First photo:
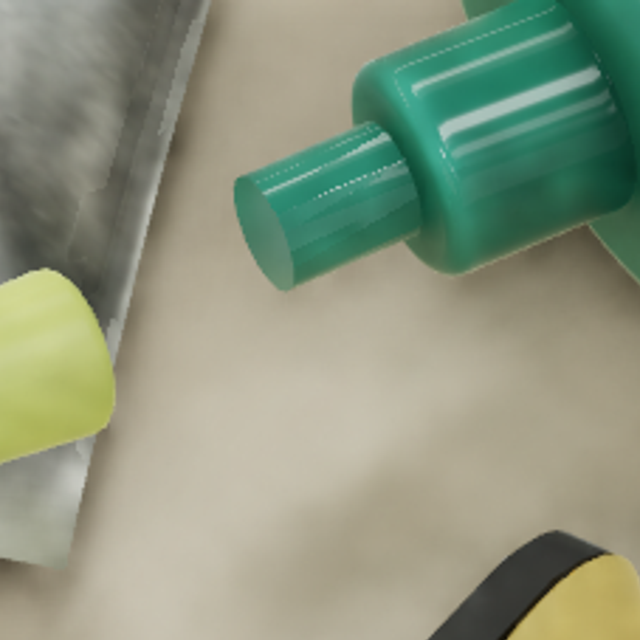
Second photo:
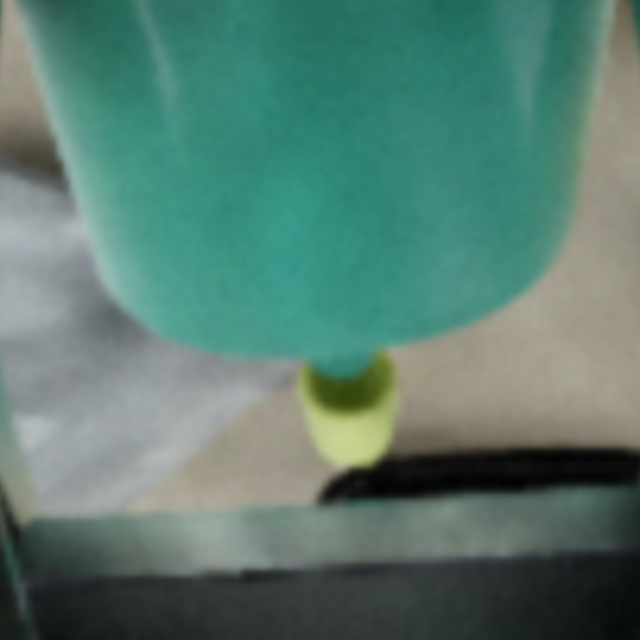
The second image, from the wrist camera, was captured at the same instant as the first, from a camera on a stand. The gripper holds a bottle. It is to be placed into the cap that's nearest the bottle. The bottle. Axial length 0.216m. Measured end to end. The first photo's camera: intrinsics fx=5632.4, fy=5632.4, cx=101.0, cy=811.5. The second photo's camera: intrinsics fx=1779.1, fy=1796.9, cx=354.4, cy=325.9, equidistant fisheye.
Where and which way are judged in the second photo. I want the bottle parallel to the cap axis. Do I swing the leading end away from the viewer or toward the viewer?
Toward

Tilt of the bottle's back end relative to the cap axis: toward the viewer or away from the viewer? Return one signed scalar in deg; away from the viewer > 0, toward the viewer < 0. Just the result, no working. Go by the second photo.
-6.0

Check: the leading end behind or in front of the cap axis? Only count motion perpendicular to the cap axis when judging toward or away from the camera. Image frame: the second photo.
In front

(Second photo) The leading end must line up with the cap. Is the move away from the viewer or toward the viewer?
Away

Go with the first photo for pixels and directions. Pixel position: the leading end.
(263, 234)

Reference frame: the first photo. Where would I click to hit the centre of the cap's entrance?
(78, 347)

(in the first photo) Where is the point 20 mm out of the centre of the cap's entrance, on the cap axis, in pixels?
(329, 256)

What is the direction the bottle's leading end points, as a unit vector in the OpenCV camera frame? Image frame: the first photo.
[-0.88, 0.40, -0.24]

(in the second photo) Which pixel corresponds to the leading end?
(340, 342)

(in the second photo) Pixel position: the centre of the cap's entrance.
(347, 376)

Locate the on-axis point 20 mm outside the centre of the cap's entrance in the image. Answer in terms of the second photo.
(338, 284)

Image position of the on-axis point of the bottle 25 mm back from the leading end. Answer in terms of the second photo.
(332, 234)

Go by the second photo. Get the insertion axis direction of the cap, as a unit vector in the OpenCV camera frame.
[0.05, 0.52, 0.85]

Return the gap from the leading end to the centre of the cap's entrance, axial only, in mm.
14.6

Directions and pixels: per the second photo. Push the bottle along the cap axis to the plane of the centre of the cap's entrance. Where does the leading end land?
(346, 407)

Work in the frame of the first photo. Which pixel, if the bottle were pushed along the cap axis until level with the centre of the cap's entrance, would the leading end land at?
(77, 301)

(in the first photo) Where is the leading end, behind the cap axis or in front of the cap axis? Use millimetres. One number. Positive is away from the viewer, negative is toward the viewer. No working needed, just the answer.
-2.8

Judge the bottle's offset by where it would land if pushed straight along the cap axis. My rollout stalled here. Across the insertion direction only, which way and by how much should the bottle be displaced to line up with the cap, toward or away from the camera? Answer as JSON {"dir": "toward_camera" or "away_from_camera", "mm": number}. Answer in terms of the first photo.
{"dir": "away_from_camera", "mm": 2.8}

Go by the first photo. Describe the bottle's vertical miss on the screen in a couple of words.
Too far up

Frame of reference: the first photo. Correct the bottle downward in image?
Yes
